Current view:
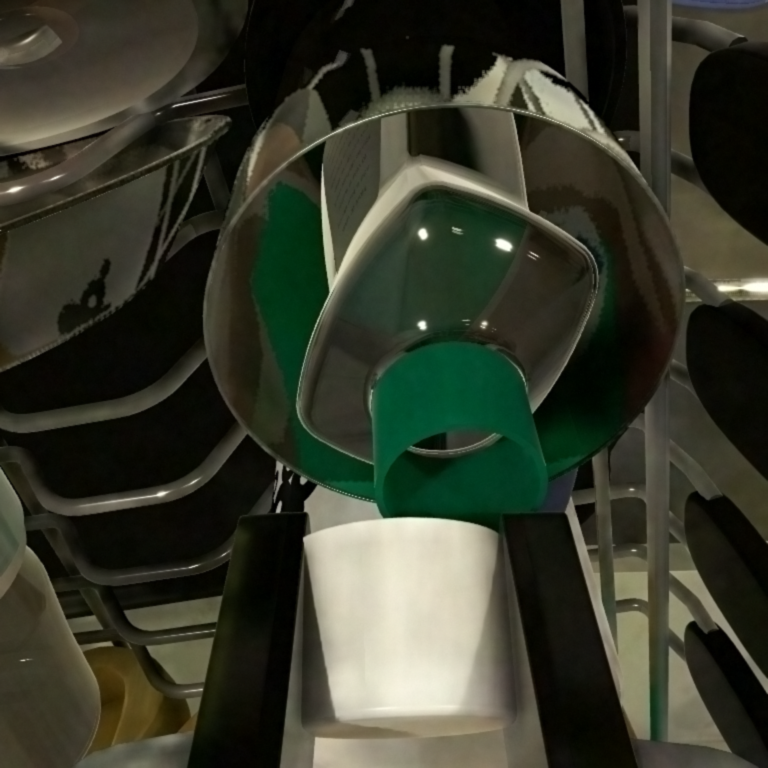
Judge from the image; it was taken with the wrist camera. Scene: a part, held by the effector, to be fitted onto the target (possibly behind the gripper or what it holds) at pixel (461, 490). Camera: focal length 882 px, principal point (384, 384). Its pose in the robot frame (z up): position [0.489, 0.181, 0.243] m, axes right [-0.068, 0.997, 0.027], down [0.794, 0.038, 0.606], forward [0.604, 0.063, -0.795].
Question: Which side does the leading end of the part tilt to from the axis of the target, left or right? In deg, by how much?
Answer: 1.8° right
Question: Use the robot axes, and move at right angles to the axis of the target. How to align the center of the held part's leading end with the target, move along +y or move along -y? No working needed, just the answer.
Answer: +y
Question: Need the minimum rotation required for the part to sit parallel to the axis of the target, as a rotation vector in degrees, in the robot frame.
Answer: [3, -26, 0]
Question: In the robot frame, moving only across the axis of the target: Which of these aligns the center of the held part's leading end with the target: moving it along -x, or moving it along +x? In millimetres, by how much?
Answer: 0.8 mm -x
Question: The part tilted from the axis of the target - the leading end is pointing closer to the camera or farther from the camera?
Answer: closer
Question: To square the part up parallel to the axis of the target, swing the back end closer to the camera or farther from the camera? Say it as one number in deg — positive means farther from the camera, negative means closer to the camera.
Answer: -26.0
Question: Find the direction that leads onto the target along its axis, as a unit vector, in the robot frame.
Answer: [0.00, 0.00, -1.00]
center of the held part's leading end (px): (397, 550)
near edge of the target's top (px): (457, 423)
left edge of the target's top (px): (374, 498)
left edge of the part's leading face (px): (291, 556)
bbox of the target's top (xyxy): [374, 424, 547, 549]
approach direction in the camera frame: [-0.03, -0.61, 0.79]
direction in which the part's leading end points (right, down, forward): [-0.04, -0.89, 0.45]
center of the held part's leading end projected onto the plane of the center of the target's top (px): (394, 493)
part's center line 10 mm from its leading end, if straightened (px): (401, 626)
